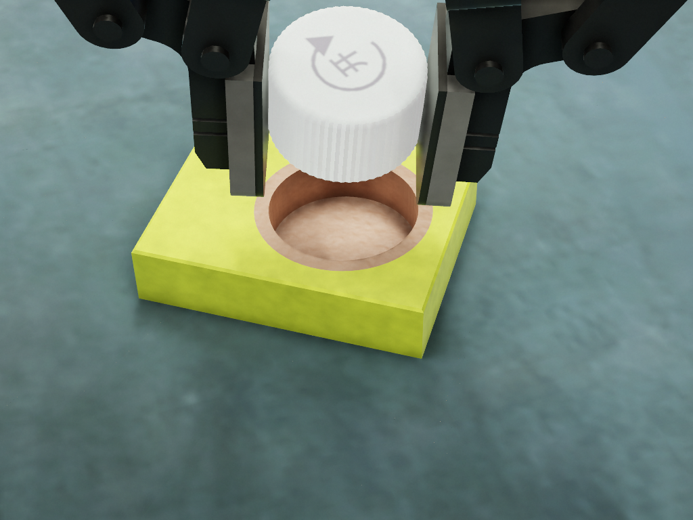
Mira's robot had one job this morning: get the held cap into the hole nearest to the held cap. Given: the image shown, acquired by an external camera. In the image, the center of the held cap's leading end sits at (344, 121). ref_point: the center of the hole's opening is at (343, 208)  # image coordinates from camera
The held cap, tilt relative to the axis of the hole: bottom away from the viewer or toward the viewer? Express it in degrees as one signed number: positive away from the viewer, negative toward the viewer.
13

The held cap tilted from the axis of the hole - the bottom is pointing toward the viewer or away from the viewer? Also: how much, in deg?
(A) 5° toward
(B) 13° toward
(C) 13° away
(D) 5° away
C

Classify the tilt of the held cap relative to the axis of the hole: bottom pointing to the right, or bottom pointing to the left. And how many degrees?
3° left

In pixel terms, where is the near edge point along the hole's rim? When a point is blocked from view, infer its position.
(344, 260)

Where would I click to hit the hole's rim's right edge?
(418, 206)

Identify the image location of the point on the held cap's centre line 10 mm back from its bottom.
(346, 90)

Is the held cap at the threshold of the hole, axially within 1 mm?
No

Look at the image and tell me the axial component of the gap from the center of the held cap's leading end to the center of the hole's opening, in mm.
24.1

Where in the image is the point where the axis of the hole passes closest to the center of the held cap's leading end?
(341, 121)

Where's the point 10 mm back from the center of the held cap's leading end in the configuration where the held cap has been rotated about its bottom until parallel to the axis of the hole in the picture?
(343, 82)

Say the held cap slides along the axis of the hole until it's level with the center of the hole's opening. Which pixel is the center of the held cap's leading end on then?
(345, 208)

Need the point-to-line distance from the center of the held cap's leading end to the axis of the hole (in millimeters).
0.5

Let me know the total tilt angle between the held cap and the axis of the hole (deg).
13
